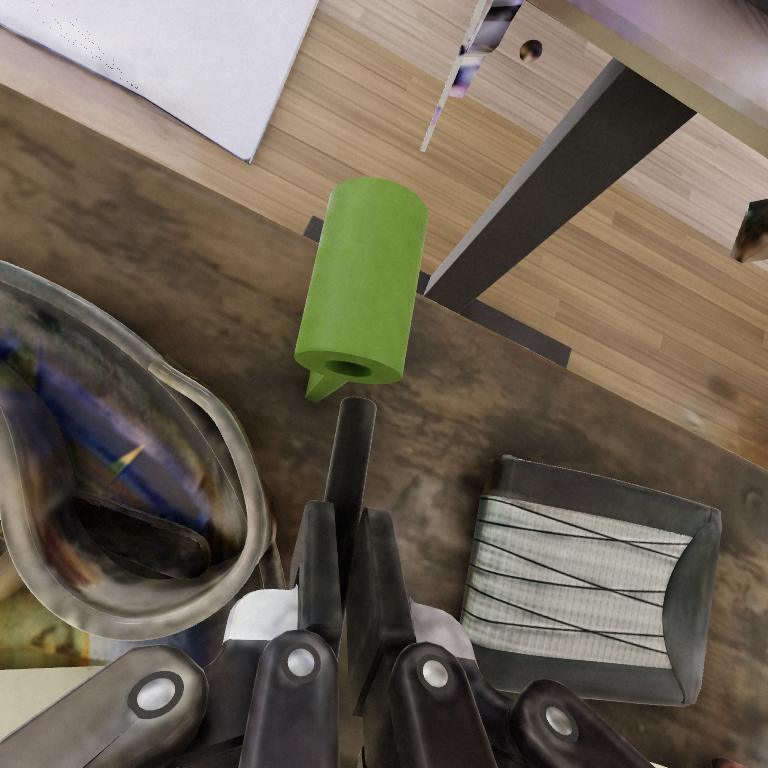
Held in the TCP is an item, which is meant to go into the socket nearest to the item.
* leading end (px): (359, 399)
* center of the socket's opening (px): (348, 369)
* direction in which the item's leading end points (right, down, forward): [0.15, -0.95, 0.26]
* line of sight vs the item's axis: 77.5°
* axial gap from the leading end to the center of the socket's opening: 8.8 mm
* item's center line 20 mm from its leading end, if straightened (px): (346, 472)
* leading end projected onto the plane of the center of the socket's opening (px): (365, 369)
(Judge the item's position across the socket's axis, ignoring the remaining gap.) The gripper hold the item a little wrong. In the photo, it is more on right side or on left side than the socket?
Right side
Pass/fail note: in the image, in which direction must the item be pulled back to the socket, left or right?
Left
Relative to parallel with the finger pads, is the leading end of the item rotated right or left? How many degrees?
0.7° left
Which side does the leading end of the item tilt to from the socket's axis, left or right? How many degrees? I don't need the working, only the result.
0.9° left
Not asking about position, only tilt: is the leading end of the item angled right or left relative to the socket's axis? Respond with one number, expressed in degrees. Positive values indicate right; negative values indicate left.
-0.9
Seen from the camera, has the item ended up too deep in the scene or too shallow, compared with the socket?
Too shallow
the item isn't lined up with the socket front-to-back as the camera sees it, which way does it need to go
back, away from the camera
